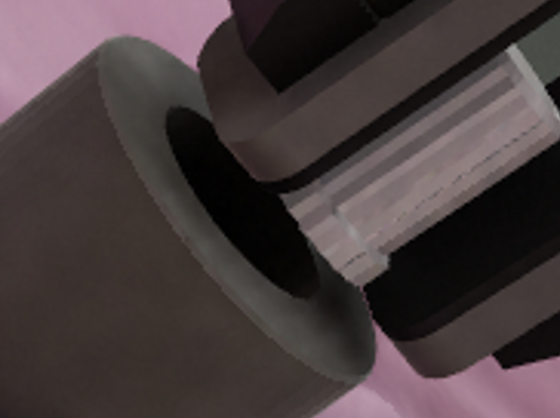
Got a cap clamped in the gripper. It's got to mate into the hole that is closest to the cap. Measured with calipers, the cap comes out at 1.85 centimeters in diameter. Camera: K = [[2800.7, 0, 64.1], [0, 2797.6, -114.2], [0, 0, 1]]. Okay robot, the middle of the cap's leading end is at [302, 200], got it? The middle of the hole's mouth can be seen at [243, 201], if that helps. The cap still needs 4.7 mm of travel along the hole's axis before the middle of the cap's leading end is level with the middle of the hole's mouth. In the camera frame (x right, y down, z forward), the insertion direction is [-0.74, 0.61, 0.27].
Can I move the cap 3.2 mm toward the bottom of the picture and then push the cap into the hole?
No. That move goes the wrong way. Tilt the cap's back end 3 deg toward the top of the picture and 6 deg toward the viewer, pivoting on its leading end. Shift the cap 3.2 mm toward the top of the picture. Then guide it straight in.
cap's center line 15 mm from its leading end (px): [439, 107]
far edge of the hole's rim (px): [269, 182]
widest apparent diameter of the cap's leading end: 208 px
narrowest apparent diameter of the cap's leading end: 33 px
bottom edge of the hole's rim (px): [316, 297]
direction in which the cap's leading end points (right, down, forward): [-0.80, 0.57, 0.16]
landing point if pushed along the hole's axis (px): [262, 230]
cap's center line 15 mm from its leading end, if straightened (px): [431, 102]
